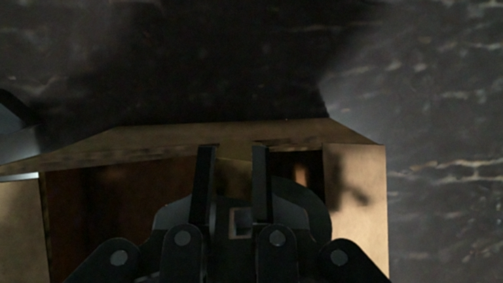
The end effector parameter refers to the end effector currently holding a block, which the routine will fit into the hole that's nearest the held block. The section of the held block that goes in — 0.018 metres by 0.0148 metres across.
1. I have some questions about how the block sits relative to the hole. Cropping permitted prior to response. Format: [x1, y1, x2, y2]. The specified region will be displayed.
[160, 120, 320, 280]
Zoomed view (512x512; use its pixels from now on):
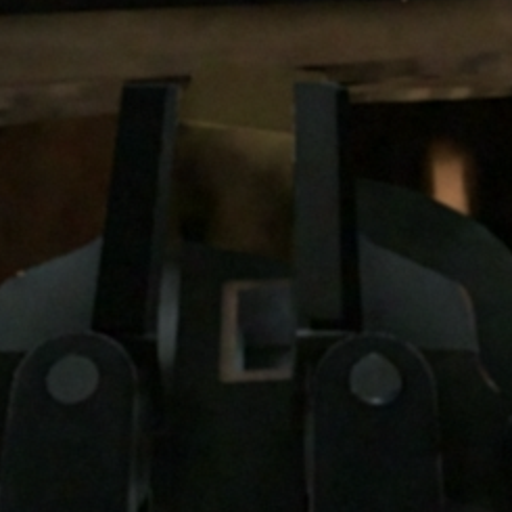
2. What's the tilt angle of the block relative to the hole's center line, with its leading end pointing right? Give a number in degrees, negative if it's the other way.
-6.5
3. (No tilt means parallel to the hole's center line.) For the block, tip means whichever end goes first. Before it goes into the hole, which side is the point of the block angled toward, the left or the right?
It's angled toward the left.
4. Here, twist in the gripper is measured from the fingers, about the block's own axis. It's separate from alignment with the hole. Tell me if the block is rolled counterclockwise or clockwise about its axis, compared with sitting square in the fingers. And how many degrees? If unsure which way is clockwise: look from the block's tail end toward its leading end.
clockwise, 14.7 deg
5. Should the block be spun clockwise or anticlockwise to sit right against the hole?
anticlockwise
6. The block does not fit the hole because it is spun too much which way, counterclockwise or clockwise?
clockwise
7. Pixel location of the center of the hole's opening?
[302, 325]
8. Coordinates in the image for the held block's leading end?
[250, 217]
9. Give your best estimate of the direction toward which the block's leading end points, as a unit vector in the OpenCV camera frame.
[-0.06, 0.83, 0.55]
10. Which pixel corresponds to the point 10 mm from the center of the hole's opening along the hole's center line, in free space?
[298, 273]
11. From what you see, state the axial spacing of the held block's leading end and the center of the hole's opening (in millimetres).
20.6 mm
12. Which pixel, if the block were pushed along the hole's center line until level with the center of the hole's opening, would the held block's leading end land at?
[261, 326]
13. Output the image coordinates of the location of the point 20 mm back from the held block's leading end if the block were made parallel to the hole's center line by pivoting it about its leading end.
[238, 94]
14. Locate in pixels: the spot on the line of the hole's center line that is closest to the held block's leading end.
[294, 215]
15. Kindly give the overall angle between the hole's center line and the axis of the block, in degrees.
6.5 deg
